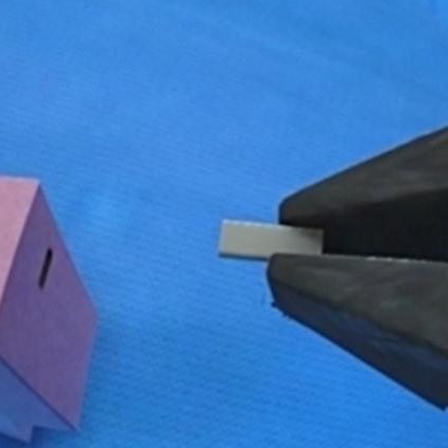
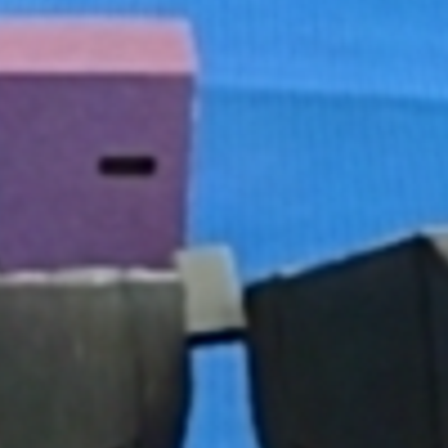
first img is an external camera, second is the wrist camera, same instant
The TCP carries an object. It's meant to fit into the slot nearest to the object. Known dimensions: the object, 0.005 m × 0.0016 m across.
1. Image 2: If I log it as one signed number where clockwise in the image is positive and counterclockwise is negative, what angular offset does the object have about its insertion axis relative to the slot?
-8°

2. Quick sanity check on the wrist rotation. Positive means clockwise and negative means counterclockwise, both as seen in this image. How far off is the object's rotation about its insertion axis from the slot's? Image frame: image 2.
-8°

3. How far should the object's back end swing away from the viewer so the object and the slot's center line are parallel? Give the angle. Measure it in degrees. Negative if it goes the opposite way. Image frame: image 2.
+1

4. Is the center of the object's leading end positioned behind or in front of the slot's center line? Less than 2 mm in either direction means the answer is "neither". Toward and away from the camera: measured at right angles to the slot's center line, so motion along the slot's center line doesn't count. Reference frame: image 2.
in front
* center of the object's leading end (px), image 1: [221, 238]
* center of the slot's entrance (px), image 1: [45, 268]
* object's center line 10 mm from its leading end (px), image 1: [297, 246]
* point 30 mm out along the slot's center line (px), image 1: [263, 293]
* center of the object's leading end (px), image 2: [200, 256]
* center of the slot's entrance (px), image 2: [127, 166]
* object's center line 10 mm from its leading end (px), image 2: [212, 317]
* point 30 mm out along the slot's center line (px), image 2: [143, 331]
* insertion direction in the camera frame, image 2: [-0.09, -0.50, 0.86]
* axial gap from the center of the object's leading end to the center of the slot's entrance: 24 mm
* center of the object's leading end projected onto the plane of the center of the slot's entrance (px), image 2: [179, 133]
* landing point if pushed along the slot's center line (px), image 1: [49, 220]
